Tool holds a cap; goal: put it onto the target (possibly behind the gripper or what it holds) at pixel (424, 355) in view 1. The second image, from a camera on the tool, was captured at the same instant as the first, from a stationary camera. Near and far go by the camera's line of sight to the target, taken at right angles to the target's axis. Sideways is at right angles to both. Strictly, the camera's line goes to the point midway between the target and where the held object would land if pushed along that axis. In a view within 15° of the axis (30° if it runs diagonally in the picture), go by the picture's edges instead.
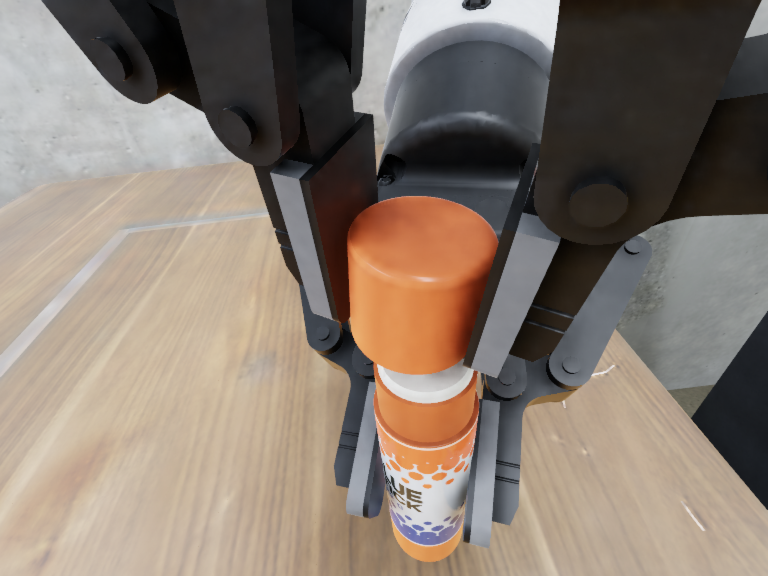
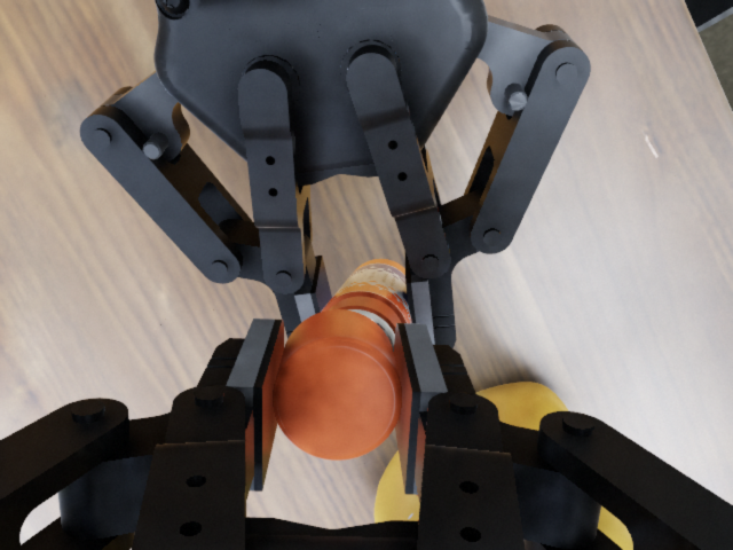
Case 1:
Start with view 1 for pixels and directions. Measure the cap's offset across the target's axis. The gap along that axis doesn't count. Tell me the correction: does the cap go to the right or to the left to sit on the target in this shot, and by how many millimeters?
To the right, 2.5 millimeters
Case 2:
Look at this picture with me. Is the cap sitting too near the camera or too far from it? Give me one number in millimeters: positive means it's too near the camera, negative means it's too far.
-1.0 mm
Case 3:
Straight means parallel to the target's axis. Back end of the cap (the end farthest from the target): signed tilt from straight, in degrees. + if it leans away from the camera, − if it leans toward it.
-5°
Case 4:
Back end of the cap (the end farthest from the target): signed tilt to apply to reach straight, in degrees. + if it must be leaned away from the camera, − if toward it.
5°
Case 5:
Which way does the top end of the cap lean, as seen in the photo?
Right
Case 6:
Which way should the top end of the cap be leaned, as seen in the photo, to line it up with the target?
Left
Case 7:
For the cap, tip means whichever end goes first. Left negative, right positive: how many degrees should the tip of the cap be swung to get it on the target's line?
6°
